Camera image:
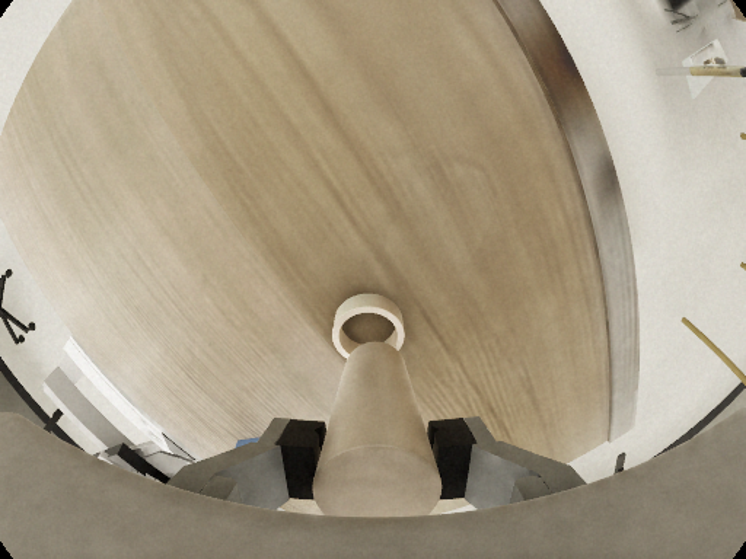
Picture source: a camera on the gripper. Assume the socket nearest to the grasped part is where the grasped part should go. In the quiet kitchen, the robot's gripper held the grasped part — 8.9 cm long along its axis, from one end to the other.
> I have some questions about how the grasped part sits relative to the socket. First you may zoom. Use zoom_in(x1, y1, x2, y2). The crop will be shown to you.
zoom_in(190, 210, 530, 550)
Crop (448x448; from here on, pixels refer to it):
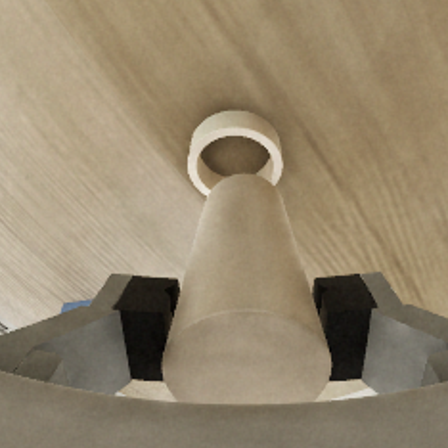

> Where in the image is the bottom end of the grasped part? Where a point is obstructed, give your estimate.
[243, 211]

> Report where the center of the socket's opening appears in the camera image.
[234, 168]

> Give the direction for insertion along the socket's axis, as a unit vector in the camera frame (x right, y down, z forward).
[0.00, -0.45, 0.89]

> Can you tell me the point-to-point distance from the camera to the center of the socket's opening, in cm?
17.5 cm

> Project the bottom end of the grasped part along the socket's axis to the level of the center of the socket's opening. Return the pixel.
[243, 166]

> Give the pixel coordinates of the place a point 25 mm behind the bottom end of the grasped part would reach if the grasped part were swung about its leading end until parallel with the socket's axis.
[244, 263]

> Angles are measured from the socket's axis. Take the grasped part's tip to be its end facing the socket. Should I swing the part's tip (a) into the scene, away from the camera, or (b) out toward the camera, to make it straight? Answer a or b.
b

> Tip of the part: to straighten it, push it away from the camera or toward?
Toward

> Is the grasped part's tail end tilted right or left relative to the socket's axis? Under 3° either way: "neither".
neither

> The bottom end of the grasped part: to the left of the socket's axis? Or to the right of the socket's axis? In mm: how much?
3.7 mm right

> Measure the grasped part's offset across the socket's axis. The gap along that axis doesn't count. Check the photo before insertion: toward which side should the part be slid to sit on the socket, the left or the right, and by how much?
The left, 3.7 mm
